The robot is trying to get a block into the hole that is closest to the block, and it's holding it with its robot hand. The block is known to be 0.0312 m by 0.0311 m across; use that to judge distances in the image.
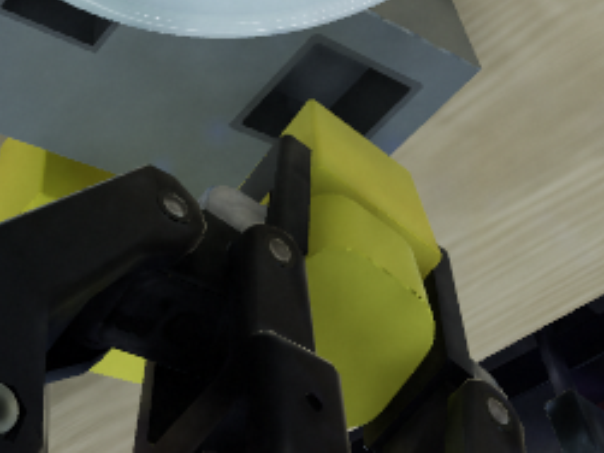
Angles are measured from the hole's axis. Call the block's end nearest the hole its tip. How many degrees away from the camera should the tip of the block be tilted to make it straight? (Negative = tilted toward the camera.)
-28°
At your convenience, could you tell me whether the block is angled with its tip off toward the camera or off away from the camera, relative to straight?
Away
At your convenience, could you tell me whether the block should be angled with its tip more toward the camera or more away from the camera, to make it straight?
Toward
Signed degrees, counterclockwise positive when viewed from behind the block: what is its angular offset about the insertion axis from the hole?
-3
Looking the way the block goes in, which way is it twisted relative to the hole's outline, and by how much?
Clockwise, 3°
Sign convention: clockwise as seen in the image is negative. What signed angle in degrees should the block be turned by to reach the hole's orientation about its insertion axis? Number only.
3
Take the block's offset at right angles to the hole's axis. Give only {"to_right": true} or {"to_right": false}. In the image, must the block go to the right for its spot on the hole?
{"to_right": true}
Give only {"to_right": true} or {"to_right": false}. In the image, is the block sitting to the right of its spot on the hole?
{"to_right": false}
